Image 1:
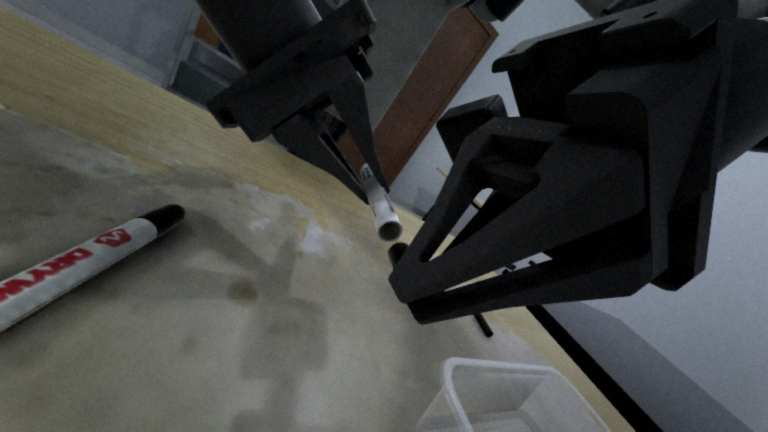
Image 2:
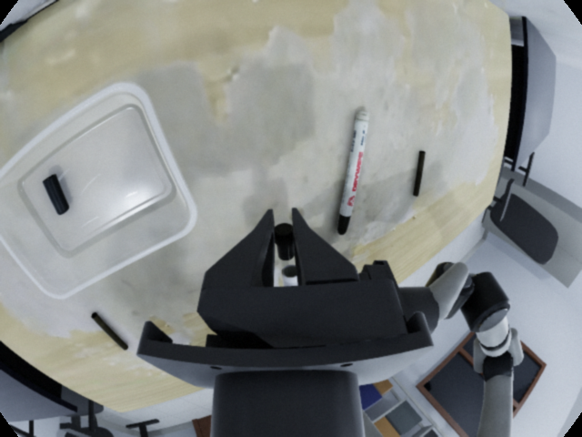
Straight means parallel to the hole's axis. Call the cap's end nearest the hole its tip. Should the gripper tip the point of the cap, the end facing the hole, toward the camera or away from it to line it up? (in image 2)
Toward the camera

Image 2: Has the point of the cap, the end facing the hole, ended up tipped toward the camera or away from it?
Away from it

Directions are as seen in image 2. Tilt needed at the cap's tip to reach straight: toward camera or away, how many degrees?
Toward, 3°

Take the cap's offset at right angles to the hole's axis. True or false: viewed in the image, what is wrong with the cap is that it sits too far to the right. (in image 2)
False
